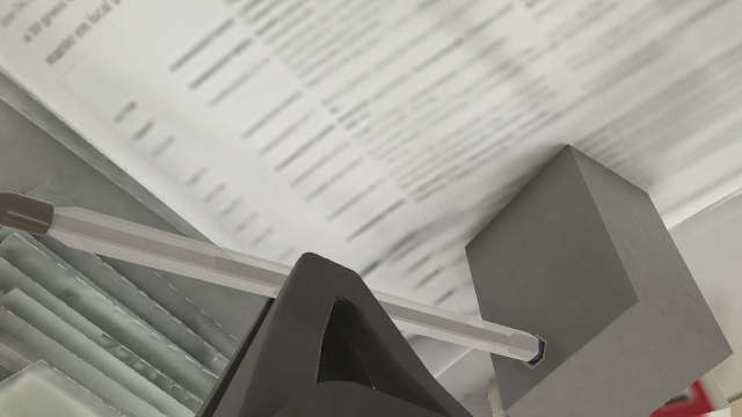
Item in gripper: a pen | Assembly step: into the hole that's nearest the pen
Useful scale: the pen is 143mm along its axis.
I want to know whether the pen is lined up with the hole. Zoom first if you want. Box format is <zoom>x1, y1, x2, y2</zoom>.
<zoom>390, 227, 580, 417</zoom>
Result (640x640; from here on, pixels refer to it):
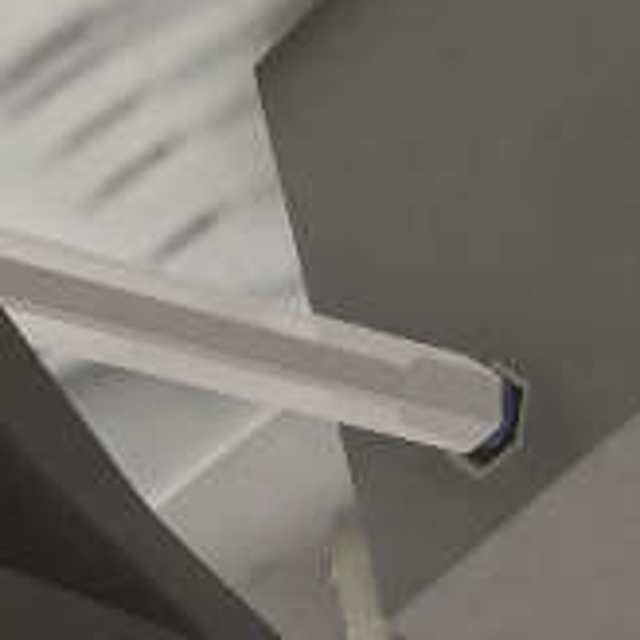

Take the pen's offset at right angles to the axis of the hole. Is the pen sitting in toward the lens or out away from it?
in

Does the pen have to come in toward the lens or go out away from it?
out

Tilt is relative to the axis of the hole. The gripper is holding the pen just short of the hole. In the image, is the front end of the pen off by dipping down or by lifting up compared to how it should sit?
up

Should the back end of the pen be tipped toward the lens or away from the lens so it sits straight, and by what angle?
Away from the lens, 10°

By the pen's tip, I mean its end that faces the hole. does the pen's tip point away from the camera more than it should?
yes

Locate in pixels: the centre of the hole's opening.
[486, 420]

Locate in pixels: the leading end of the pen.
[487, 410]

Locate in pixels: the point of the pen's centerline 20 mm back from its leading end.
[312, 364]

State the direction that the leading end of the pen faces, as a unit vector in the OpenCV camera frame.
[0.78, 0.27, 0.57]

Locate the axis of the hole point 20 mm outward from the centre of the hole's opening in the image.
[305, 334]

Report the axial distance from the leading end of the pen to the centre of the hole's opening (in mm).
6.2 mm

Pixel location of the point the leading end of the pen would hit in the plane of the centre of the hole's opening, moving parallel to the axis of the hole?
[544, 437]

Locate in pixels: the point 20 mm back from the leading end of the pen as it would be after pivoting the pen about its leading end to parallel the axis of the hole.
[298, 321]
